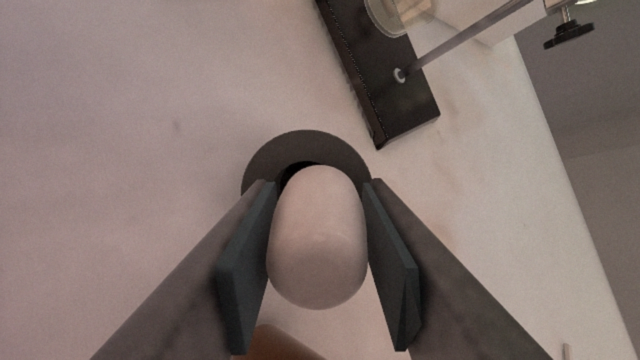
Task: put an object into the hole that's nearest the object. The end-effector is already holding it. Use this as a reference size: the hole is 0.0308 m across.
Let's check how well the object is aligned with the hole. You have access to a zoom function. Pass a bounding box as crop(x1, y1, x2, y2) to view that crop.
crop(230, 100, 420, 290)
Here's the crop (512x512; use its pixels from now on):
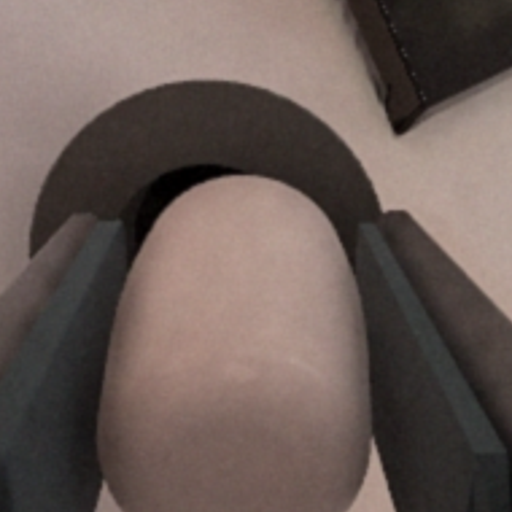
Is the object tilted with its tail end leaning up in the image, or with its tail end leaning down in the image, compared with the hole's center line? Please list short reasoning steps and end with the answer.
Leading end at (243, 272)
30 mm back along its center line: (236, 384)
If it were straight, that would be at (236, 347)
The difference has a component of 38.7 px down in the image
At about 9.34 px/mm, that's 38.7 / 9.34 = 4.1 mm
Its tail end leans asin(4.1 / 30) = 8° that way, so its leading end points up in the image
Answer: down
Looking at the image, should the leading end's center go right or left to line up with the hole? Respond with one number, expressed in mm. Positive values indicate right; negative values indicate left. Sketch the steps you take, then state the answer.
Leading end at (243, 272), hole at (207, 264)
Gap along the axis ≈ 4.3 mm
Pushed straight in, it lands at (243, 265)
Its miss has a component of 36.5 px right
Scale that way ≈ 6.5 px/mm
Offset = 36.5 / 6.5 = 5.6 mm
Answer: -5.6
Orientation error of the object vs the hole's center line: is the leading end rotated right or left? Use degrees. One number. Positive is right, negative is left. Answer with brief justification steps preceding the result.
Leading end at (243, 272)
30 mm back along its center line: (236, 384)
If it were straight, that would be at (236, 347)
The difference has a component of 0.3 px right
At about 9.86 px/mm, that's 0.3 / 9.86 = 0.0 mm
Its tail end leans asin(0.0 / 30) = 0° that way
Answer: 0
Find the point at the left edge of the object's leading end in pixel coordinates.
(143, 271)
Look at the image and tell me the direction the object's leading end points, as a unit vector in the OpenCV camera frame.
[0.02, -0.30, 0.95]
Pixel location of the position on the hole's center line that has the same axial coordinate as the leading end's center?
(205, 271)
